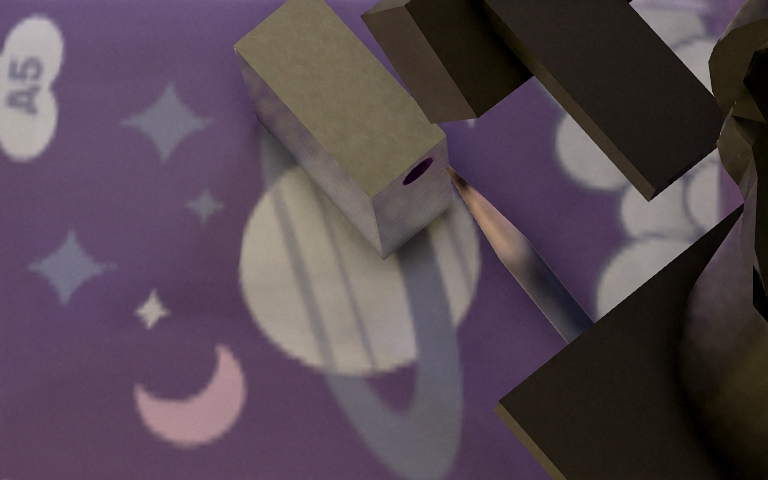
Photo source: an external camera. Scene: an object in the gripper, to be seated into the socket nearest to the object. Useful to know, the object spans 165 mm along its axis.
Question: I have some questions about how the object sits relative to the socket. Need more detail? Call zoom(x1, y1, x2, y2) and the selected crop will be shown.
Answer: zoom(380, 90, 560, 270)
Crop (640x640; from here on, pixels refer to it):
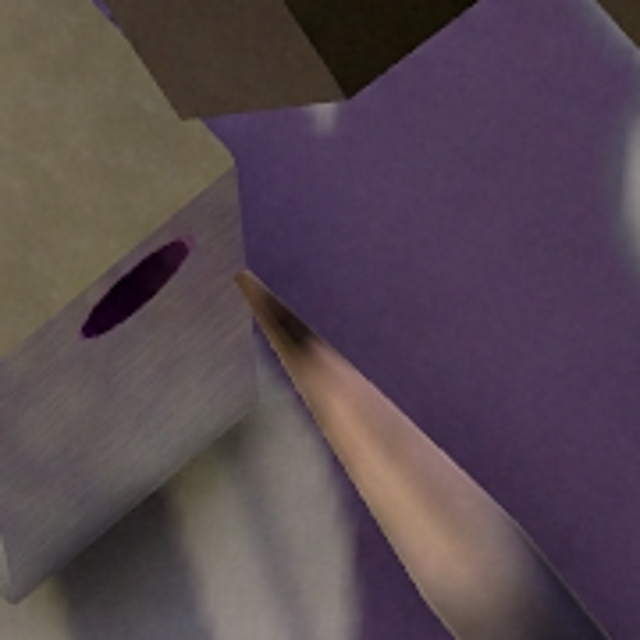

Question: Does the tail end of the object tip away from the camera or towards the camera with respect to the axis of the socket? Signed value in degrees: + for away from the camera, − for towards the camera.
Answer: +10.7

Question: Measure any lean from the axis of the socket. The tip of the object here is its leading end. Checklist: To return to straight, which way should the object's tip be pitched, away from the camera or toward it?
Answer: The tip should be pitched 10.7° away from the camera.

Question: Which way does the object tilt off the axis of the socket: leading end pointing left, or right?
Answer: right

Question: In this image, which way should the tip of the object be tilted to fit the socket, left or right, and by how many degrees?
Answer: Left, 3.4 degrees

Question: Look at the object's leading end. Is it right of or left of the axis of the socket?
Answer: right

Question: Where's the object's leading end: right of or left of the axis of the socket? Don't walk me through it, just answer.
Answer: right

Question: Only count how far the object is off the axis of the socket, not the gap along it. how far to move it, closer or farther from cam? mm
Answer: closer, 1.3 mm

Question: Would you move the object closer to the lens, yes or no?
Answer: Yes
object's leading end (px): [239, 273]
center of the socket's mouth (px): [136, 288]
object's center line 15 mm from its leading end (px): [397, 469]
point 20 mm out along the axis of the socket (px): [357, 532]
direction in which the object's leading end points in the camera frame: [-0.63, -0.78, 0.05]
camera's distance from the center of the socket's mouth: 54.0 cm
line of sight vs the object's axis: 86.9°
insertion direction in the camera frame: [-0.65, -0.73, 0.23]
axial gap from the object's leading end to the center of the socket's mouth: 3.2 mm
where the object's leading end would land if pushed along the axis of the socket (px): [204, 234]
